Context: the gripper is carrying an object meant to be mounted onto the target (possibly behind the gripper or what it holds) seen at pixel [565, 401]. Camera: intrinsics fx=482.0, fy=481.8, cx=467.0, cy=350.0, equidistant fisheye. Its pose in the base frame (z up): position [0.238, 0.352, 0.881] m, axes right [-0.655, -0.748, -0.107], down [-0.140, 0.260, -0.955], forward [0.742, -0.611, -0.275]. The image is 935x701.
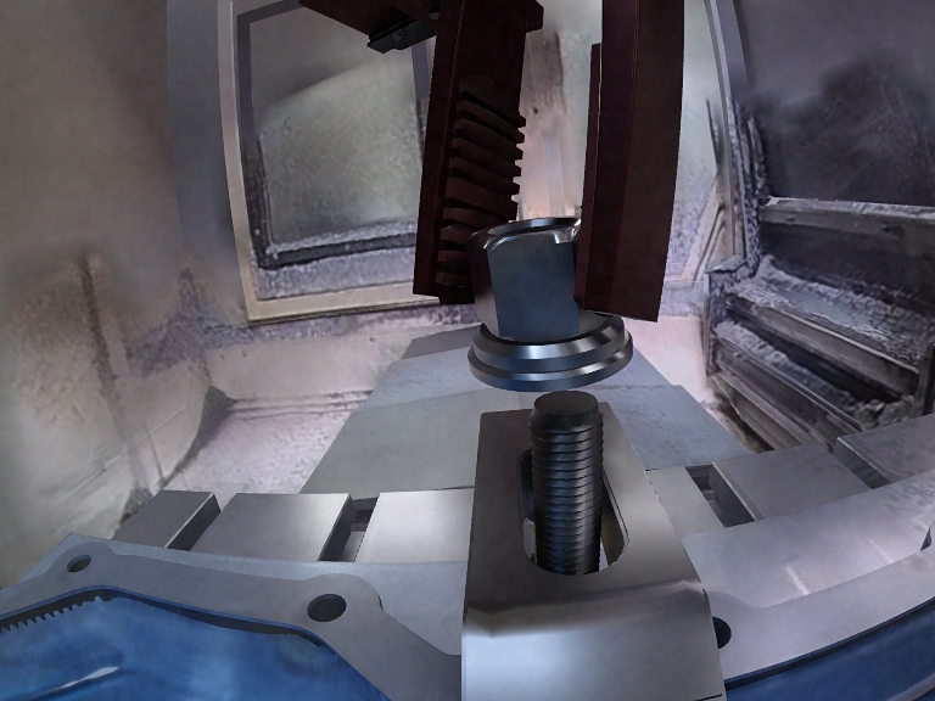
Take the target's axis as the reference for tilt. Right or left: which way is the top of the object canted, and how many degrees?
Left, 2 degrees

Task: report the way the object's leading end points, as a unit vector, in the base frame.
[0.03, -0.10, -0.99]
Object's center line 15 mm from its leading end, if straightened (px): [545, 277]
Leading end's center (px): [550, 353]

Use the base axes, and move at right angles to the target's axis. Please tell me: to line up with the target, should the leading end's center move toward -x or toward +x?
-x

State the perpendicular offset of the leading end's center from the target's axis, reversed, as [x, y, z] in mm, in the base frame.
[-3.5, 0.4, 0.0]

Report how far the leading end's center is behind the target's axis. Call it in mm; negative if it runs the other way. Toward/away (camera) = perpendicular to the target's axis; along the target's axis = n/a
2.5

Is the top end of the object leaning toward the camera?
Yes

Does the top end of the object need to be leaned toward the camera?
No

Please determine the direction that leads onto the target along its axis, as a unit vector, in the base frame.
[0.00, 0.00, -1.00]
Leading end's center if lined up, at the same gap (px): [563, 357]
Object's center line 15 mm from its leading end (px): [542, 278]
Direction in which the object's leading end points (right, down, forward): [0.16, 0.92, 0.36]
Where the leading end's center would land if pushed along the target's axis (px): [553, 397]
